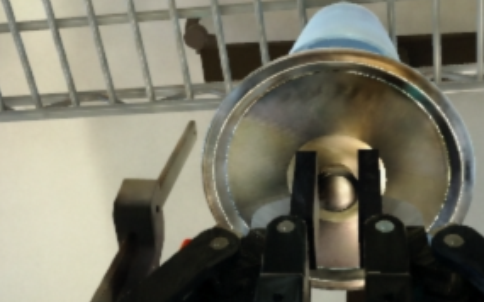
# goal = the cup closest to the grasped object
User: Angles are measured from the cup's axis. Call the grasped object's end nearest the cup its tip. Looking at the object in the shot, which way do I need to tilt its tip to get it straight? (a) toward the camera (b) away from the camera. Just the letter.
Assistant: a
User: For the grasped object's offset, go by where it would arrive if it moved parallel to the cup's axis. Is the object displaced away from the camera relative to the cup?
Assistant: Yes
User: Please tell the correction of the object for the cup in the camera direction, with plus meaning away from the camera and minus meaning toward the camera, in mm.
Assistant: -26.9 mm
